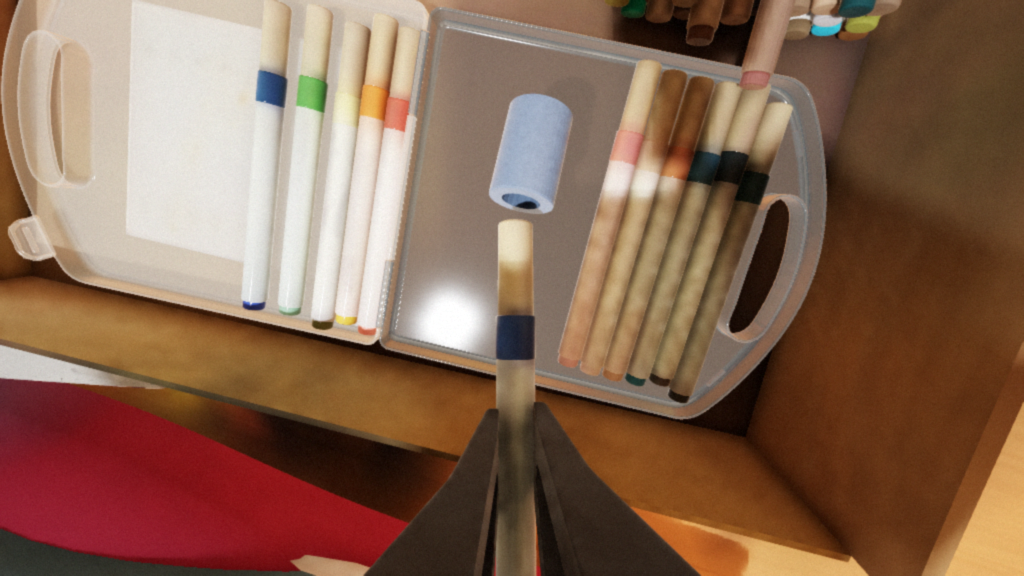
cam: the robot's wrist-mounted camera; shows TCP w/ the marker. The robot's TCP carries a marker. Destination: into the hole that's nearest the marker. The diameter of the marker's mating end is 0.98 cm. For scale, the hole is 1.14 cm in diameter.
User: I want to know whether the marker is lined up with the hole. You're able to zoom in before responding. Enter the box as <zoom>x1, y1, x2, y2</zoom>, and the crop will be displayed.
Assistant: <zoom>420, 170, 620, 370</zoom>
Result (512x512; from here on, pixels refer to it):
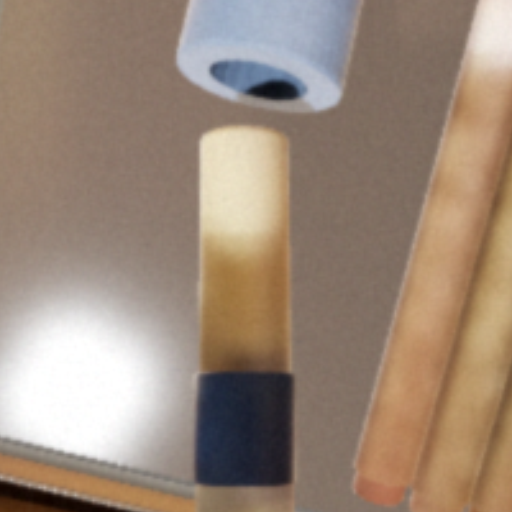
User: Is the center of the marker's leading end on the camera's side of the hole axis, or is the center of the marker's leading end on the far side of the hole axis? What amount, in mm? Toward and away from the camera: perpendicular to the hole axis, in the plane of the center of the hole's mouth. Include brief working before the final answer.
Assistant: Leading end at (244, 134), hole at (258, 80)
Gap along the axis ≈ 7.3 mm
Pushed straight in, it lands at (258, 72)
Its miss has a component of 8.2 px towards the camera
Scale that way ≈ 3.02 px/mm
Offset = 8.2 / 3.02 = 2.7 mm
=> camera's side, 2.7 mm
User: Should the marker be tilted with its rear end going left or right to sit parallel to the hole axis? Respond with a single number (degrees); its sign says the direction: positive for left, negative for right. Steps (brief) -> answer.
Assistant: Leading end at (244, 134)
30 mm back along its center line: (244, 407)
If it were straight, that would be at (183, 401)
The difference has a component of 61.7 px right
At about 9.32 px/mm, that's 61.7 / 9.32 = 6.6 mm
Its rear end leans asin(6.6 / 30) = 13° that way, so its leading end points left
=> 13
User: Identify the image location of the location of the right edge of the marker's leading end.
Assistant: (288, 135)
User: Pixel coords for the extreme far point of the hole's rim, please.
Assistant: (254, 96)
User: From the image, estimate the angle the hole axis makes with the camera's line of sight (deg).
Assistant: 71°
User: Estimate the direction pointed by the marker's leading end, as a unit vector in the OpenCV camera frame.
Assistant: [0.00, -1.00, 0.10]
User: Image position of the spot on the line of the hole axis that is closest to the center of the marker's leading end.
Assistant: (244, 141)
